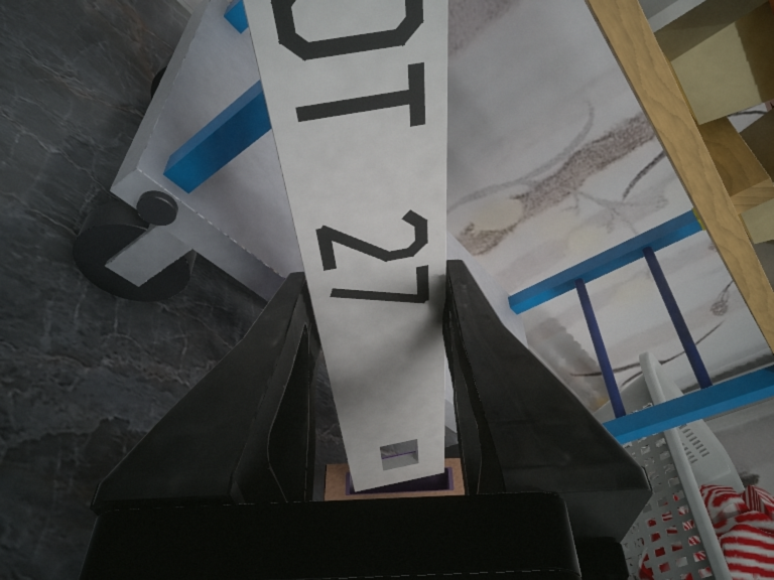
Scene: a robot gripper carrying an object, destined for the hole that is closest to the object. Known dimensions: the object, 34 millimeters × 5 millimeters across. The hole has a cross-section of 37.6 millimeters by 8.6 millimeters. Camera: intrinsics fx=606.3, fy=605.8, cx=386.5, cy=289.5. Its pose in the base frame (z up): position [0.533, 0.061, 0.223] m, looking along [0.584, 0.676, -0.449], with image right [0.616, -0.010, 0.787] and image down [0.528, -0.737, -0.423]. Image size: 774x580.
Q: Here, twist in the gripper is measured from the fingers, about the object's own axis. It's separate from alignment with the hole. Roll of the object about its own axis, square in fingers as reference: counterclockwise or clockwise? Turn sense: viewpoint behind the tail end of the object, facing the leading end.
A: counterclockwise

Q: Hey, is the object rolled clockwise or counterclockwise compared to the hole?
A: counterclockwise

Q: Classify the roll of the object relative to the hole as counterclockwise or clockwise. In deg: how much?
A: counterclockwise, 10 deg

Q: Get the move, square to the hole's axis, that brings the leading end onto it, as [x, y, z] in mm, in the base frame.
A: [0.0, 0.2, 0.0]

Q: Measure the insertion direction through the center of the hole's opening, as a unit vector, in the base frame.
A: [0.83, 0.00, -0.55]

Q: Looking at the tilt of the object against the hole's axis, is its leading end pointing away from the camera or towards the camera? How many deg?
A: towards, 1 deg

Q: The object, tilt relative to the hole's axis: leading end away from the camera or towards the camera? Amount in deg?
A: towards, 1 deg

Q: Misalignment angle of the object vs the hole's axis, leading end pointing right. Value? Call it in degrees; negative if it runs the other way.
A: -1

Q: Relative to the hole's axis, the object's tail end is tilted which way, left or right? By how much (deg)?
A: right, 1 deg
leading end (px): [398, 476]
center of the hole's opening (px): [399, 481]
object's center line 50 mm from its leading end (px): [390, 401]
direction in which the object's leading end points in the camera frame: [0.06, 0.69, 0.72]
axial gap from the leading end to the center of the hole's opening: 4.4 mm
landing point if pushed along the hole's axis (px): [399, 481]
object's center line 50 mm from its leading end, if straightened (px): [388, 404]
